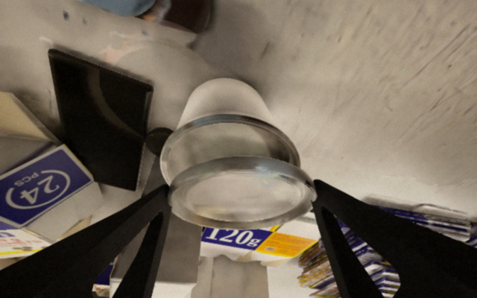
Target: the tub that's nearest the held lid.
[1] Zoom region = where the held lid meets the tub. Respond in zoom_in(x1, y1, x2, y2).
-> zoom_in(100, 8, 390, 298)
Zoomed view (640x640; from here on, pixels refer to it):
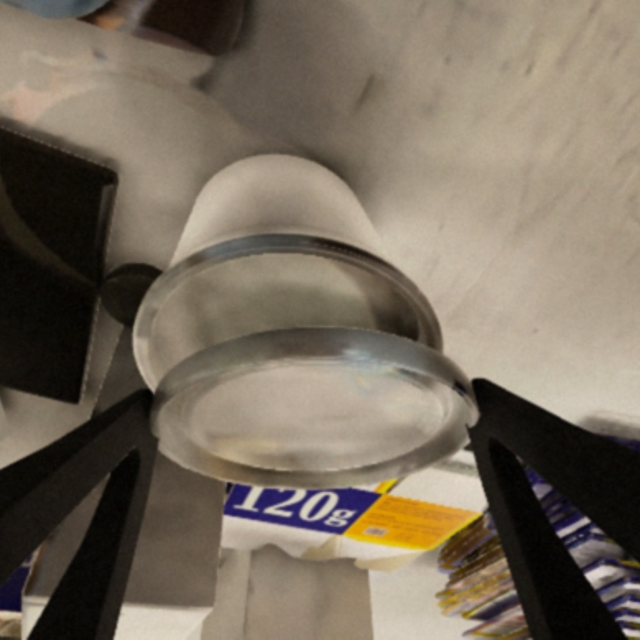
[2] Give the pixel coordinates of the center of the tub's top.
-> (288, 369)
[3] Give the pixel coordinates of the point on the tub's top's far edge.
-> (288, 451)
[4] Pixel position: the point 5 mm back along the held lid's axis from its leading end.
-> (313, 432)
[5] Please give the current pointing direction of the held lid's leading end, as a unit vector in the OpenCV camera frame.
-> [-0.02, -0.79, 0.62]
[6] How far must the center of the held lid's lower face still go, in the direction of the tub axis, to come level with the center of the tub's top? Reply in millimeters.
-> 15.6 mm
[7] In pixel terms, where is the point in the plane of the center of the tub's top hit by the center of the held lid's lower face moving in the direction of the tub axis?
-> (313, 371)
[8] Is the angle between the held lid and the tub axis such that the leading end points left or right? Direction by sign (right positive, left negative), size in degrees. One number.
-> -2
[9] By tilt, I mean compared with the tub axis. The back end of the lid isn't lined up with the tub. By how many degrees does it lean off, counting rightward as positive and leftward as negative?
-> +2°
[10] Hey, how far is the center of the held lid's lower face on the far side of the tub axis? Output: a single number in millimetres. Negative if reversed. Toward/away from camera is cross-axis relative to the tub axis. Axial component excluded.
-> 0.7
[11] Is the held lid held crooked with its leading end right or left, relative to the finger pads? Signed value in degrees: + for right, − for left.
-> 1
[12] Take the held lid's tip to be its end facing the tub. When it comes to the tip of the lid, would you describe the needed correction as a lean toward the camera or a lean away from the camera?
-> Away
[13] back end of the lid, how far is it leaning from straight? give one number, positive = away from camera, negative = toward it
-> +10°
